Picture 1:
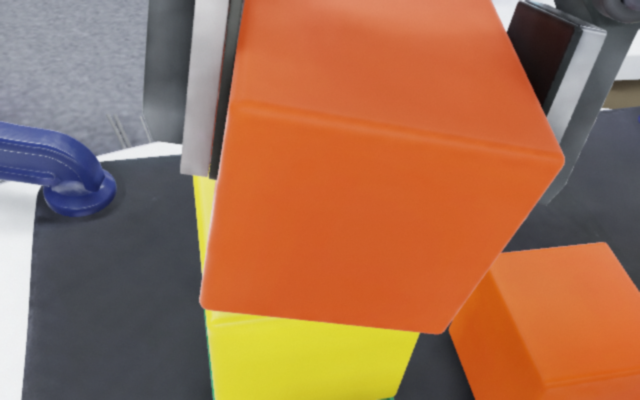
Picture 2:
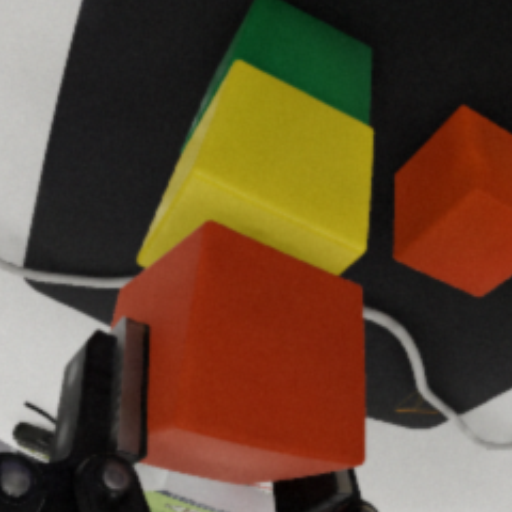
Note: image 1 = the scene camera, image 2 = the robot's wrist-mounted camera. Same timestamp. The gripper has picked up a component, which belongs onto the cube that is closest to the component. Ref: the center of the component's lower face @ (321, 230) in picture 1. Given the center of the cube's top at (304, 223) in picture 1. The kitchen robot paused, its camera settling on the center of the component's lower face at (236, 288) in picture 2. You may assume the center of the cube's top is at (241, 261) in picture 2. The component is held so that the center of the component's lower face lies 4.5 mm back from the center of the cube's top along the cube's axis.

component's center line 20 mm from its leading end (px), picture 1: (344, 166)
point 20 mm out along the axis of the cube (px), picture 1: (310, 161)
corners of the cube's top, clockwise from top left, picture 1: (191, 161), (375, 146), (437, 296), (207, 328)
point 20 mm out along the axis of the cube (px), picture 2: (224, 323)
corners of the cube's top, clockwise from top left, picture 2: (191, 170), (369, 252), (278, 327), (133, 265)
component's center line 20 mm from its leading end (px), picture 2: (229, 354)
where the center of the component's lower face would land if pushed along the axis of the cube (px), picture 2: (240, 275)
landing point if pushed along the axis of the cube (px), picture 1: (320, 242)

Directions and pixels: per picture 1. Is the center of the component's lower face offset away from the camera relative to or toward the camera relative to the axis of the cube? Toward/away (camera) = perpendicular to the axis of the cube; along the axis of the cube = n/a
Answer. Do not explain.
toward

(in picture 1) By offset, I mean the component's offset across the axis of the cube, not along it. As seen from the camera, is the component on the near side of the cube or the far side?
near

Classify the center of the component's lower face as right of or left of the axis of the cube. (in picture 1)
right

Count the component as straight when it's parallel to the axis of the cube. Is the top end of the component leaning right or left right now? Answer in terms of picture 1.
Right

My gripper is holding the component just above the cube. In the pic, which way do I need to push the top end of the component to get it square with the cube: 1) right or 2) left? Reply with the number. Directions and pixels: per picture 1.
2

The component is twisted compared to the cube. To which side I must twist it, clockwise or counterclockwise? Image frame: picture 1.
Counterclockwise

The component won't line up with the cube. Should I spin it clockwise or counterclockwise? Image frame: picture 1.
Spin it 11° counterclockwise.

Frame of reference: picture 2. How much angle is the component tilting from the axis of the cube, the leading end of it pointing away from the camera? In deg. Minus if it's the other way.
-4

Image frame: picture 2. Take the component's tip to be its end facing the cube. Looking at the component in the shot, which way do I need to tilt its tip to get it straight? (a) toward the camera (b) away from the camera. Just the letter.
b
